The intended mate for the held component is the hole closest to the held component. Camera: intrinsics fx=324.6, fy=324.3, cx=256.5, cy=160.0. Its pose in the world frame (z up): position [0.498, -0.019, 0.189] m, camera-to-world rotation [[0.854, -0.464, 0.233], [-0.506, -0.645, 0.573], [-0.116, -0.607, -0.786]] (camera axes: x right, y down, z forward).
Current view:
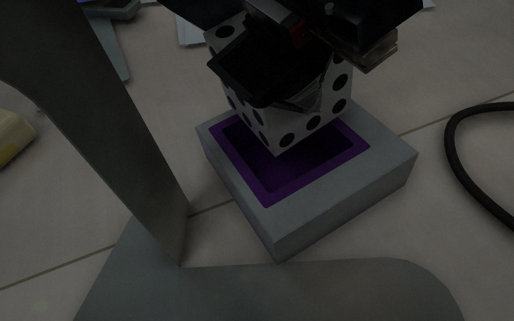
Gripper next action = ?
Swing the held component's tail end 4° to the right and 4° away from the viewer, pivoting on its leading end. Shift the held component 3 mm to the left and 19 mm toward the viewer. Then push it straight in.

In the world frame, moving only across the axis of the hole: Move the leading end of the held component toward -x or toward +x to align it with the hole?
-x

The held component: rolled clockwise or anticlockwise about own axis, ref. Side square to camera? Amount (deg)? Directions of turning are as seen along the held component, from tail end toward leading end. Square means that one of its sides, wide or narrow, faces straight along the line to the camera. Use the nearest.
anticlockwise, 29°

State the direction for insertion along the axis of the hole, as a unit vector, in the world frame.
[0.00, 0.00, -1.00]

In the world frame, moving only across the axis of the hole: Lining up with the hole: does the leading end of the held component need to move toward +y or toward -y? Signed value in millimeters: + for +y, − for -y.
-15

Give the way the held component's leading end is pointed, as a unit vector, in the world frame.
[0.09, 0.03, -1.00]

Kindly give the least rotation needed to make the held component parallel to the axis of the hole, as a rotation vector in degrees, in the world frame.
[-2, 5, 0]
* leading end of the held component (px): [286, 106]
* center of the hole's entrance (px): [284, 137]
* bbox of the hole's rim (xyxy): [220, 91, 354, 194]
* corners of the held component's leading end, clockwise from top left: [228, 104], [295, 64], [350, 109], [275, 158]
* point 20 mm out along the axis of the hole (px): [282, 114]
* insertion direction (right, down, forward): [0.12, 0.61, 0.79]
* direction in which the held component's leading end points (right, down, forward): [0.18, 0.54, 0.82]
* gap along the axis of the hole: 8 mm
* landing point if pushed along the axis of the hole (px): [287, 115]
